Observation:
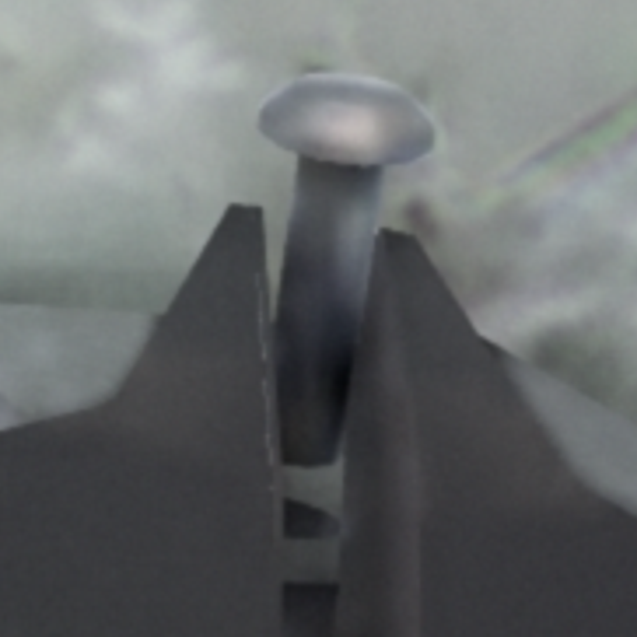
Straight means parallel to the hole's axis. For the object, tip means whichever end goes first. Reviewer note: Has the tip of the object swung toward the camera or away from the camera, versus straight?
The tip has swung 9° away from the camera.

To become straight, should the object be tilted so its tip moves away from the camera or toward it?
It should be tilted so its tip moves toward the camera.

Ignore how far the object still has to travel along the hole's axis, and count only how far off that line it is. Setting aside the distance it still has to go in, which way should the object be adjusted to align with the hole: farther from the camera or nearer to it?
Nearer

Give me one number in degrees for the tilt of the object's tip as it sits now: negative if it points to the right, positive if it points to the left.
-4°
